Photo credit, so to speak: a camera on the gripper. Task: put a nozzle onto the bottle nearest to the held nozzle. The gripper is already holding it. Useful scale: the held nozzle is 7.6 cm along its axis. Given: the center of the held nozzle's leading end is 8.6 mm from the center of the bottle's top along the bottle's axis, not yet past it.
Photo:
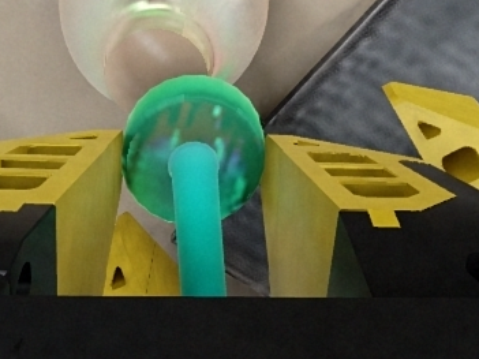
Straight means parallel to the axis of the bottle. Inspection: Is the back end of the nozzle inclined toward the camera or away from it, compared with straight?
The back end is inclined 5.3° toward the camera.
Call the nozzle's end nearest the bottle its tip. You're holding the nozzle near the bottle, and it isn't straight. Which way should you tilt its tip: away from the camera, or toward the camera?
toward
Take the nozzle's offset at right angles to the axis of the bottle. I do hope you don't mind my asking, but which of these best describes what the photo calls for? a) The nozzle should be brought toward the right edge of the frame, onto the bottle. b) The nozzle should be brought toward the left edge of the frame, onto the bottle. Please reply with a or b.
b
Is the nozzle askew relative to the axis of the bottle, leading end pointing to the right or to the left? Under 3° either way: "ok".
ok
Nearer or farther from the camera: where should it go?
nearer
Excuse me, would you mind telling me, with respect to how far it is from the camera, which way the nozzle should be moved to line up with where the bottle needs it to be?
Nearer the camera
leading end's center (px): (194, 138)
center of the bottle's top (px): (156, 76)
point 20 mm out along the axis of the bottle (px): (152, 117)
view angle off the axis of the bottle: 25.7°
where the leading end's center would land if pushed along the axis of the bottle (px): (193, 120)
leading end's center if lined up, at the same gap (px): (155, 92)
